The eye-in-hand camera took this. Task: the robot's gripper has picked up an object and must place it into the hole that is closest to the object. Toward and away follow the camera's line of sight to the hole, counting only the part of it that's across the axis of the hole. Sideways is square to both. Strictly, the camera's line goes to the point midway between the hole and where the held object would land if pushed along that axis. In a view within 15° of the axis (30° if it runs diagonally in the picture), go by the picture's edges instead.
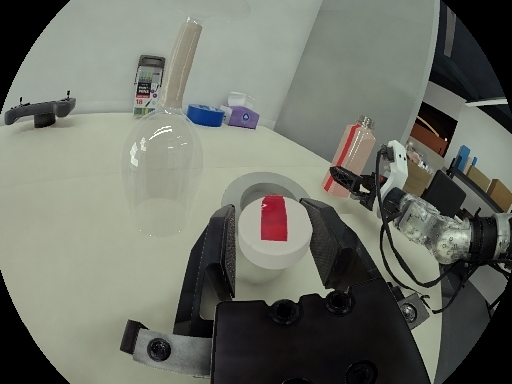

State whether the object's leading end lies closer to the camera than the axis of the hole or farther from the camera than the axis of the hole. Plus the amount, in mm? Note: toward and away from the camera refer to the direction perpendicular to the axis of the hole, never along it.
26.3 mm closer
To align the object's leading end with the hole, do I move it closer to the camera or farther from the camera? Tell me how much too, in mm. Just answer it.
26.3 mm farther
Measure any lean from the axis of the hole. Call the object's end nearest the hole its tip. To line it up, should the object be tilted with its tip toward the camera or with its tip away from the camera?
Tilt it 2.4° with its tip away from the camera.
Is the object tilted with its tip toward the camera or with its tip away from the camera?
It's tilted 2.4° with its tip toward the camera.
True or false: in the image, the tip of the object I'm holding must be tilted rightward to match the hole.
False
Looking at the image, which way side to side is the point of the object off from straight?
Right
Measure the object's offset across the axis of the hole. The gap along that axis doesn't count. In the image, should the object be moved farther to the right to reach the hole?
No
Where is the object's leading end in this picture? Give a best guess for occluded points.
(274, 236)
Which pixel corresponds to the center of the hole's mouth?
(270, 204)
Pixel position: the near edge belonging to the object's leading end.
(262, 267)
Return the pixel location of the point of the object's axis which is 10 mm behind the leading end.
(275, 226)
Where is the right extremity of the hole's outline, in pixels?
(299, 215)
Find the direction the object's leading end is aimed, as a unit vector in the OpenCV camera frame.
[0.03, 0.74, 0.68]
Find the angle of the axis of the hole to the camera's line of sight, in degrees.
39.4
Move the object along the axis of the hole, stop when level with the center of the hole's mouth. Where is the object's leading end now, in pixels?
(272, 241)
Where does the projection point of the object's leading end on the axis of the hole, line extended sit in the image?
(272, 198)
